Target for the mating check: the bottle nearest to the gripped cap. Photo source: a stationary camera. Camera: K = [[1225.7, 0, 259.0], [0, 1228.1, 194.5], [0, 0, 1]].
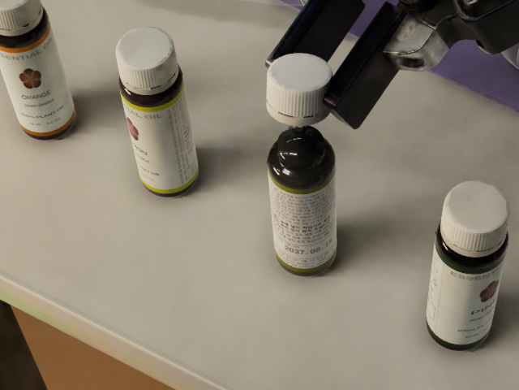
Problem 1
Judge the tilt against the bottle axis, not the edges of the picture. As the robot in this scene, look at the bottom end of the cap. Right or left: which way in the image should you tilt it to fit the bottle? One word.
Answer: right
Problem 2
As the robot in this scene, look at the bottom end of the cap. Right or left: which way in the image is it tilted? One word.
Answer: left
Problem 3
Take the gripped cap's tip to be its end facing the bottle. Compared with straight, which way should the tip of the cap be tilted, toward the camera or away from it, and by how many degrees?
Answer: Away from the camera, 12°
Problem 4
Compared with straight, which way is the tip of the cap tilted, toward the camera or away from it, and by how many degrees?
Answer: Toward the camera, 12°
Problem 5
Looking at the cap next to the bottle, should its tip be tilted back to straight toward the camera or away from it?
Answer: Its tip should be tilted back away from the camera.
